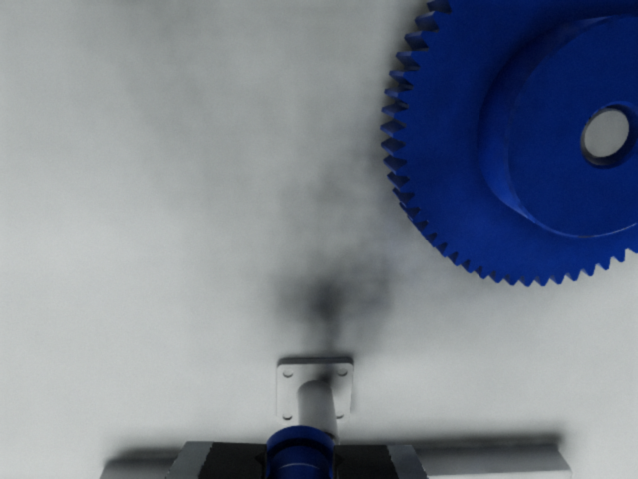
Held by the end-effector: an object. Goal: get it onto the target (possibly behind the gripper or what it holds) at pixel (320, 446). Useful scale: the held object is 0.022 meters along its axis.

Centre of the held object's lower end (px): (300, 452)
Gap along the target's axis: 1.4 mm
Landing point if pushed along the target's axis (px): (299, 447)
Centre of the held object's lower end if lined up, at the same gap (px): (320, 451)
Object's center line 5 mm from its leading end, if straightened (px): (301, 474)
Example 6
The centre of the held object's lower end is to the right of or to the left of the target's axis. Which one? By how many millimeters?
4.1 mm left
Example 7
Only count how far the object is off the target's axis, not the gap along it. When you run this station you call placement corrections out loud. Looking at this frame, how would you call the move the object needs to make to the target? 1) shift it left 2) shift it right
2
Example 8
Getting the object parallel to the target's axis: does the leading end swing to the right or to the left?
Left
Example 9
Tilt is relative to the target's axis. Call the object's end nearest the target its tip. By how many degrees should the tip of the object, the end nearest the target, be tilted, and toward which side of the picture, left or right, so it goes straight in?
4° to the left
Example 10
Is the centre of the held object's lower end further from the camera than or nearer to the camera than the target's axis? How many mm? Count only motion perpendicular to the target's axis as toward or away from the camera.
0.3 mm nearer
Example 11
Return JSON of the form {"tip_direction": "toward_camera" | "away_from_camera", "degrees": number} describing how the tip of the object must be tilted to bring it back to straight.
{"tip_direction": "toward_camera", "degrees": 2}
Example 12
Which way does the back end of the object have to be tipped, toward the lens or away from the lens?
Away from the lens
